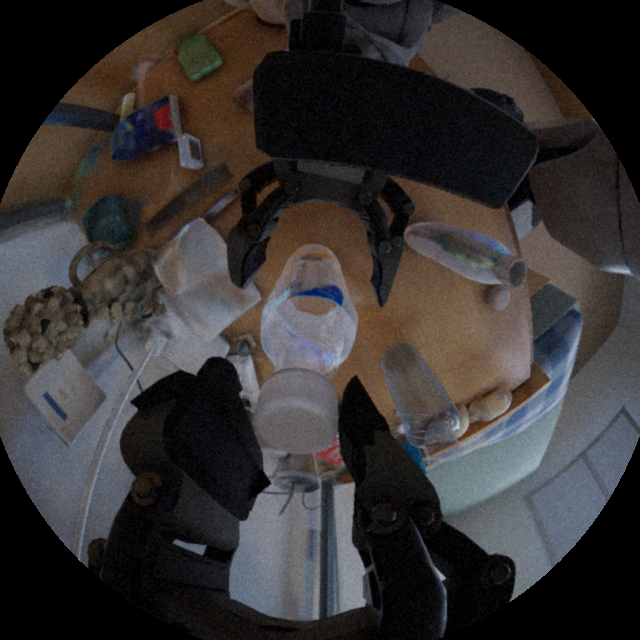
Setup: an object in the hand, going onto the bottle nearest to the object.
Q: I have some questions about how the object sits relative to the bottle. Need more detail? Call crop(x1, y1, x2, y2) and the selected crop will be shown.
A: crop(220, 300, 380, 460)
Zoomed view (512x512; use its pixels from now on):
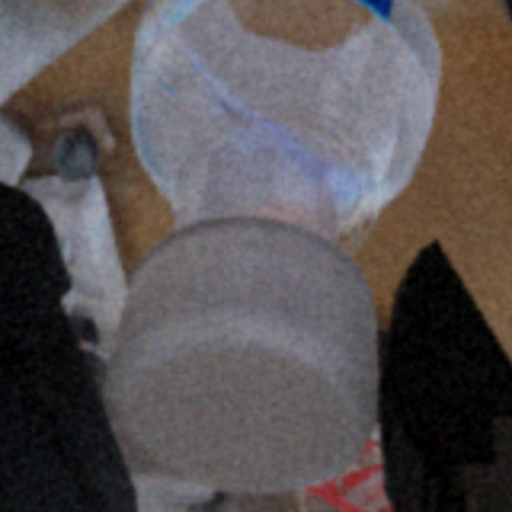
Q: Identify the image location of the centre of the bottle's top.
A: (254, 266)
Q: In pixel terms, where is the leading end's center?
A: (250, 314)
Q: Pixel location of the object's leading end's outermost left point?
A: (128, 299)
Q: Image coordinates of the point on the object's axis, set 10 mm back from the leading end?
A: (244, 373)
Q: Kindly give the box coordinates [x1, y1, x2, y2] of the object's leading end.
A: [129, 213, 375, 397]
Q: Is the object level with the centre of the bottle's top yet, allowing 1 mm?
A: No
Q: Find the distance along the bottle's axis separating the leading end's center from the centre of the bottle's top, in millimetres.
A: 15.6
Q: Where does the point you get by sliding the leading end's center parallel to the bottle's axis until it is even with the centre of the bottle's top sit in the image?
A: (258, 233)
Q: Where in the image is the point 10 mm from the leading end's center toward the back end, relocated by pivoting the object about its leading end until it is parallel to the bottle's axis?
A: (245, 378)
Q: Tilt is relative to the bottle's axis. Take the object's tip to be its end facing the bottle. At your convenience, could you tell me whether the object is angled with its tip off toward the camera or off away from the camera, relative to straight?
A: Away
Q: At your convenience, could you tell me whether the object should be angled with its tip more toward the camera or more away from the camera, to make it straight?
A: Toward
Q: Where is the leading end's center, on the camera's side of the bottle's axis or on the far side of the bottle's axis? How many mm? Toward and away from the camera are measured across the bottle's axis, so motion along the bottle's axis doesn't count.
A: 6.1 mm to the camera's side
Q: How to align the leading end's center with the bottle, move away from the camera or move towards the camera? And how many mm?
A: 6.1 mm away
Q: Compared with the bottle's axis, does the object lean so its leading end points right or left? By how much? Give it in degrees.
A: 1° right
